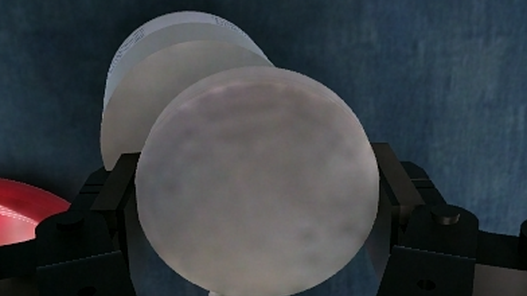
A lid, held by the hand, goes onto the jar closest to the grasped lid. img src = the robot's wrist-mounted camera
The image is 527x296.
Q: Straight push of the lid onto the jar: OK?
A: Not yet. Tilt the lid's tail end 11° right, pivoting on its leading end. Shift the lid 8 mm left and 8 mm towards the camera. Then push it straight on.
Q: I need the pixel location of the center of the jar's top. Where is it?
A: (204, 139)
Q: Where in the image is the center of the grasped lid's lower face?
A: (258, 176)
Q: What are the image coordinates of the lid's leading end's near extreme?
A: (218, 71)
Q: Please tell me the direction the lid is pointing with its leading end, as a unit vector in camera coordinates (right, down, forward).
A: [-0.03, -0.35, 0.94]
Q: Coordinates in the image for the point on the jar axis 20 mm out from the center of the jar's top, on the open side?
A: (215, 172)
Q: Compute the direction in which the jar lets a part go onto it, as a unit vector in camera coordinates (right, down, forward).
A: [-0.22, -0.31, 0.92]
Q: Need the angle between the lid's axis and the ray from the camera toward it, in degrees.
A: 26
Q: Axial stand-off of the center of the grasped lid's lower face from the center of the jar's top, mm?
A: 13 mm
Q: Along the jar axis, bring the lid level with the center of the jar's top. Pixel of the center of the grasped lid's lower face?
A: (247, 155)
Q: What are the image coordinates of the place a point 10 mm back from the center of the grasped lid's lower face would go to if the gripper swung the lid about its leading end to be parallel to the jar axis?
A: (266, 195)
